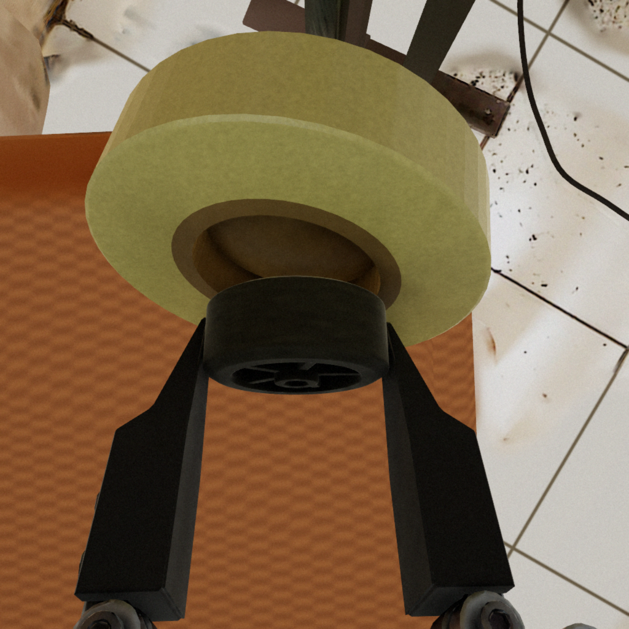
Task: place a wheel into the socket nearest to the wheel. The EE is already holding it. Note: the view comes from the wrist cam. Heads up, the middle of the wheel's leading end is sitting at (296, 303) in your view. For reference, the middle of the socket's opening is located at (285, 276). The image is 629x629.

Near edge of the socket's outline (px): (295, 218)
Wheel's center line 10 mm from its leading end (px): (296, 344)
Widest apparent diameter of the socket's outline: 191 px
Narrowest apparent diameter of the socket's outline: 100 px
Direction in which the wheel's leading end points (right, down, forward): [-0.01, -0.94, 0.35]
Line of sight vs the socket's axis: 59°
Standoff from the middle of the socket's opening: 0.7 cm
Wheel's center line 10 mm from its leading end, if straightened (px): (289, 342)
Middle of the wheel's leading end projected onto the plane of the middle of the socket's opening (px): (301, 278)
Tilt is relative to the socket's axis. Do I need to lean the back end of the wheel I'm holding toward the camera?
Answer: Yes.
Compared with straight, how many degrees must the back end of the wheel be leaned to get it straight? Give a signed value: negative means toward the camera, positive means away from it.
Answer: -6°
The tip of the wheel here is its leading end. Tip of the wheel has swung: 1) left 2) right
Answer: 1
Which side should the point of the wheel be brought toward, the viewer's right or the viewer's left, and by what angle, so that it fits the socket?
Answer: The viewer's right, 10°
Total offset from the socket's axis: 0.4 cm
